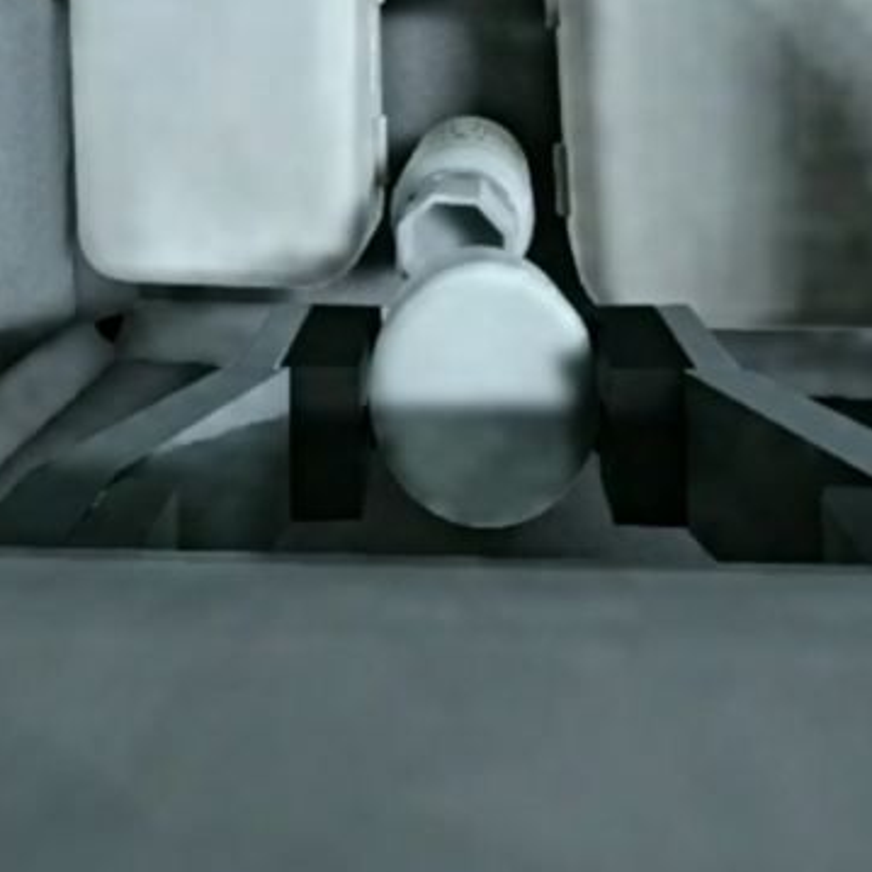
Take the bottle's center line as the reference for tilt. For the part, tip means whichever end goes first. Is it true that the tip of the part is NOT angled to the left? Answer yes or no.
no
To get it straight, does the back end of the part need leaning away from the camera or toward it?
Away from the camera
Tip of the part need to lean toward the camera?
Yes
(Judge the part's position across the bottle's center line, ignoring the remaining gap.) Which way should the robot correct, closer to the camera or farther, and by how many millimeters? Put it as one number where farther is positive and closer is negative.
-2 mm
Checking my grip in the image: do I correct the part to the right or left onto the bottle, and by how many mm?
Left, 6 mm
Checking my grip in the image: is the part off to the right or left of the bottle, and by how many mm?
Right, 6 mm
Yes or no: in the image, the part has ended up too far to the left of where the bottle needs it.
No
